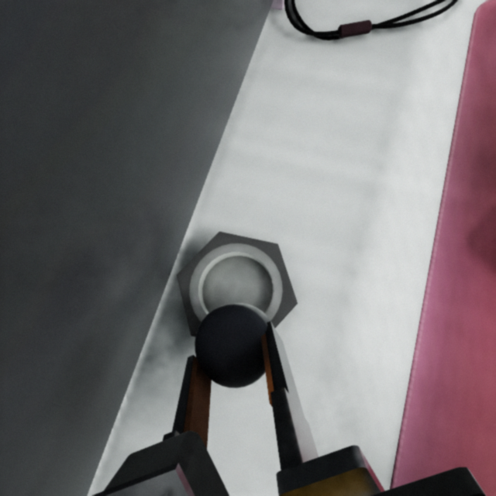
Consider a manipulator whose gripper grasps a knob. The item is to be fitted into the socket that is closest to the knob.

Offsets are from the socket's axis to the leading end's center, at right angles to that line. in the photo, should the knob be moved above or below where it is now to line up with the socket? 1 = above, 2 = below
1
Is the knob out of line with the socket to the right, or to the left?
right
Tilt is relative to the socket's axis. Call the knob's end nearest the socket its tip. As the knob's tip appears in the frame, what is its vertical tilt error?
Tip tilted up
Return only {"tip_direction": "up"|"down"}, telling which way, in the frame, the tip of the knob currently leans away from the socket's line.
{"tip_direction": "up"}
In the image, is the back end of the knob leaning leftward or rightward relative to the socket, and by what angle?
Leftward, 9.1°
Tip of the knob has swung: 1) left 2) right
2
